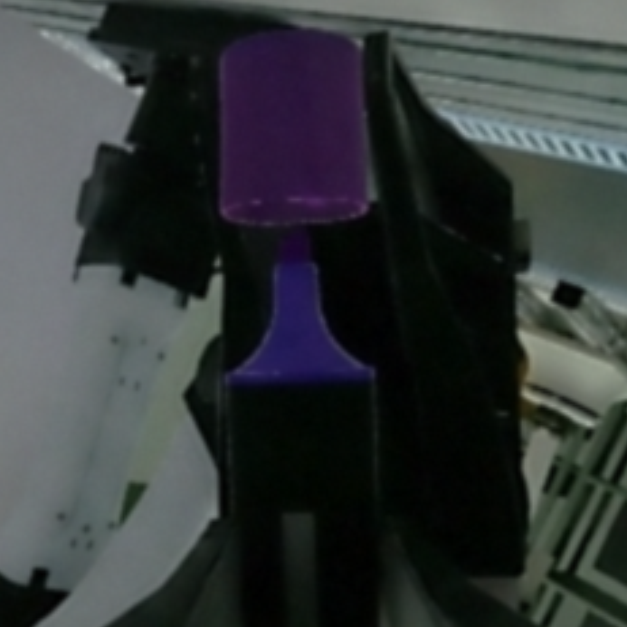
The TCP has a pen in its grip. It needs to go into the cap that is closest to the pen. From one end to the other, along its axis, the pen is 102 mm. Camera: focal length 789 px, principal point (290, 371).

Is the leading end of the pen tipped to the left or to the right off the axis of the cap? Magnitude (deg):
left, 1°

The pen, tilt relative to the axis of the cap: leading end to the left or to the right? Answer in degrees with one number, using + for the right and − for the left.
-1

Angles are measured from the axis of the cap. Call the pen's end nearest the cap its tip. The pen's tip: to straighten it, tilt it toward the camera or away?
Away, by 6°.

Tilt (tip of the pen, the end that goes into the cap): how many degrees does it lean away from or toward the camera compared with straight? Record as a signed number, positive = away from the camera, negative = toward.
-6°

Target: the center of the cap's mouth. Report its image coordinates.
(294, 211)

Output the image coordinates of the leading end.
(294, 229)

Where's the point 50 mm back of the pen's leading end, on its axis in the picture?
(304, 499)

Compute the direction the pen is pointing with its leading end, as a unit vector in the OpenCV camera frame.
[-0.04, -1.00, -0.03]

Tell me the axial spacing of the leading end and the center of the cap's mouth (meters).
0.003 m

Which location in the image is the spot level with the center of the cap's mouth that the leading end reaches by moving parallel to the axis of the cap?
(294, 212)

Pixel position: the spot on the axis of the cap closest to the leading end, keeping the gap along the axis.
(294, 229)

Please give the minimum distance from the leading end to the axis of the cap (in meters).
0.000 m
